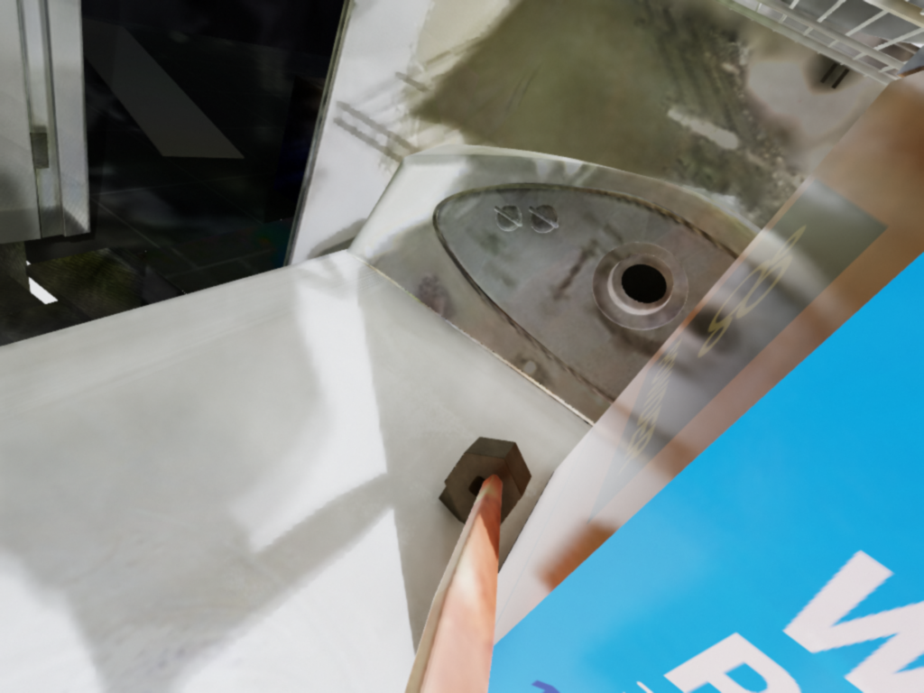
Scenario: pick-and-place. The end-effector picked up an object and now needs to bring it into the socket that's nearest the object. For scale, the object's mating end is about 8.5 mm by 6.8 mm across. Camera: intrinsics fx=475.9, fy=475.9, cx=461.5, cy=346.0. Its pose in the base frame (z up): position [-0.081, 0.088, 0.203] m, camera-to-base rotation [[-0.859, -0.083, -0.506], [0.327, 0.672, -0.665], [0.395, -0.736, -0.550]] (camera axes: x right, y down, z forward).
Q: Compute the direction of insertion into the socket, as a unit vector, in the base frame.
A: [-0.73, -0.59, -0.34]
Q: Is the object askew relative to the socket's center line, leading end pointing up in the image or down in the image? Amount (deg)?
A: 3 degrees up
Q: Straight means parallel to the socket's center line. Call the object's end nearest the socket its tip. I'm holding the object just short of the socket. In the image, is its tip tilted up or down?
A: Up
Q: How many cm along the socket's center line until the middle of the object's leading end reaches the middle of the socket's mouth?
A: 0.23 cm
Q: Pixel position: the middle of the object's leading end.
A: (493, 481)
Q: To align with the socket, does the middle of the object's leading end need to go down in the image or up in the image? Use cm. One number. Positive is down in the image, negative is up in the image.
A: 0.51
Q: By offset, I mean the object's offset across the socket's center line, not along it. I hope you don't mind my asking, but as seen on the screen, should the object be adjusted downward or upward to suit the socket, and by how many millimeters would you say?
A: Downward, 5.1 mm
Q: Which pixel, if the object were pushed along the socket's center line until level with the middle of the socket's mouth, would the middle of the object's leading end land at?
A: (494, 479)
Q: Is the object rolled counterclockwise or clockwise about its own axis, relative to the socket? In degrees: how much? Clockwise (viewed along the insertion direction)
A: 15 degrees clockwise
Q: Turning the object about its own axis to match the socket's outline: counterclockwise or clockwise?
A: counterclockwise
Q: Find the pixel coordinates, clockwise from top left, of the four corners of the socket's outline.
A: (477, 473), (497, 489), (486, 504), (466, 489)
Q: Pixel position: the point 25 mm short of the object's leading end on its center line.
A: (487, 509)
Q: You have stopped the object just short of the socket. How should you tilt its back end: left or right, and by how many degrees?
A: Left, 8°
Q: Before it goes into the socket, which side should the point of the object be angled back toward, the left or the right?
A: It should be angled back toward the right.
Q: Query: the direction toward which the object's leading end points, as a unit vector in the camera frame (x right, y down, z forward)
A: [0.16, -0.14, 0.98]
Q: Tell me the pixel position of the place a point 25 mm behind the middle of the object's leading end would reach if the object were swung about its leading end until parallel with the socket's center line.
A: (477, 505)
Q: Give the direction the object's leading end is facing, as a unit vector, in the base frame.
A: [-0.62, -0.70, -0.37]
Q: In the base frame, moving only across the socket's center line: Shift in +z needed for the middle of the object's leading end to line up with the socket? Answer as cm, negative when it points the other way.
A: -0.69
